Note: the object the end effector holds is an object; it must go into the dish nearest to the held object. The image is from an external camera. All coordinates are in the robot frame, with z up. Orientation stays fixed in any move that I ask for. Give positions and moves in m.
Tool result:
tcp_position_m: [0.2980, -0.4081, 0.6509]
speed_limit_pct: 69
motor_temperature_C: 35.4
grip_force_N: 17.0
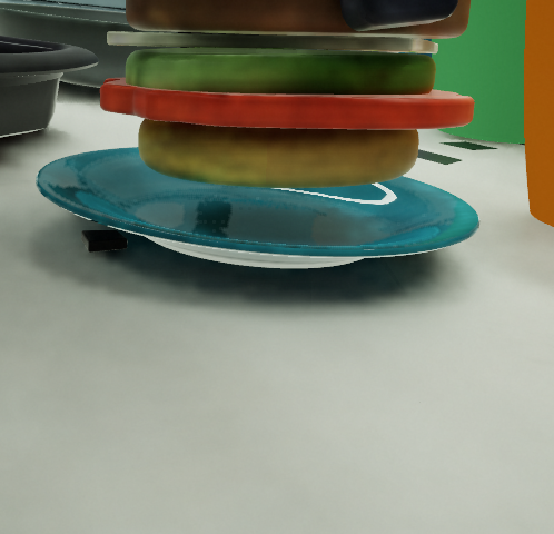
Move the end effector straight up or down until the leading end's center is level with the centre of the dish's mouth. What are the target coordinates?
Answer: [0.2980, -0.4081, 0.6461]

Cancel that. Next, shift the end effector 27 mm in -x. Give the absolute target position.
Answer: [0.2710, -0.4081, 0.6509]
